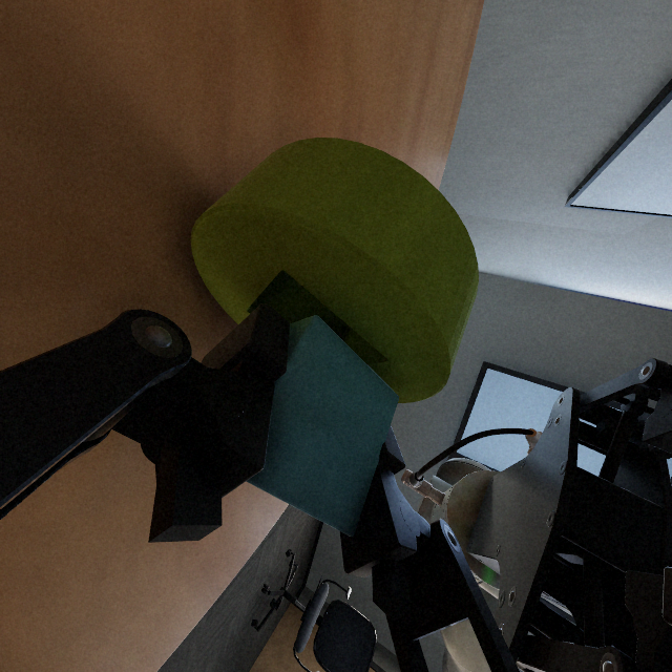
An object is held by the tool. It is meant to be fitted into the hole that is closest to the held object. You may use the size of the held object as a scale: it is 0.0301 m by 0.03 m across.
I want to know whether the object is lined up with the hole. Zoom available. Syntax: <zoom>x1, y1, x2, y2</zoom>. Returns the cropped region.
<zoom>140, 180, 470, 510</zoom>
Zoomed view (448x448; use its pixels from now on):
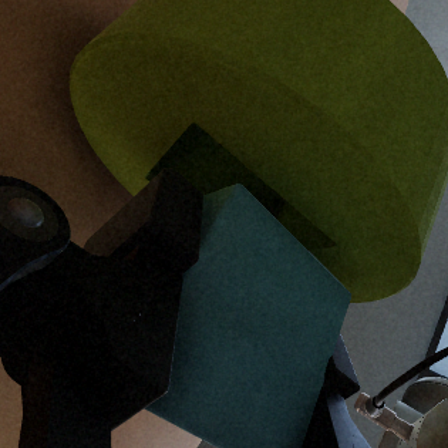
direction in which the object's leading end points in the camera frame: [0.40, -0.76, 0.52]
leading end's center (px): x=245, y=251
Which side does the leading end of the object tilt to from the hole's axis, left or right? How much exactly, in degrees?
left, 2°
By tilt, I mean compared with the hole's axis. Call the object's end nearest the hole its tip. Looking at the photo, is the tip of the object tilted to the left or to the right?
To the left.
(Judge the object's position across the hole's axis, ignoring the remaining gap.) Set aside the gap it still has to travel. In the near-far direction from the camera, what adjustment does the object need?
Move it nearer the camera.
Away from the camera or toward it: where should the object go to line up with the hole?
Toward it
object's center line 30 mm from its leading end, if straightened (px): x=152, y=410
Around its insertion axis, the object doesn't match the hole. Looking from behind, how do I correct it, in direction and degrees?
Counter-clockwise by 9°
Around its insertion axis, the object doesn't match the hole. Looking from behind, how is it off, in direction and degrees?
Clockwise by 9°
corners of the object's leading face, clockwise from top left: x=150, y=213, x=240, y=180, x=354, y=294, x=248, y=294
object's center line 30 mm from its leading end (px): x=158, y=415
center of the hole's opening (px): x=230, y=207
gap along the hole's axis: 0.5 cm
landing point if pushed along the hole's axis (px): x=258, y=229
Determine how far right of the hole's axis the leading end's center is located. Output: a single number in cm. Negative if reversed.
0.7
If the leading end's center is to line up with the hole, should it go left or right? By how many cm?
left, 0.7 cm
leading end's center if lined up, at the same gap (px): x=216, y=229
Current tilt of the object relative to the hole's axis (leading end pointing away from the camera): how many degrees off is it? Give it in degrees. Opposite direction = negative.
5
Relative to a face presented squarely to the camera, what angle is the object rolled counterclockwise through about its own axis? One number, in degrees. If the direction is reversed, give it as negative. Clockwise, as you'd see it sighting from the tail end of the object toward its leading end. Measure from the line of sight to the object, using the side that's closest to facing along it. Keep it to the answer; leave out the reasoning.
-30
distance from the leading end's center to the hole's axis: 0.7 cm
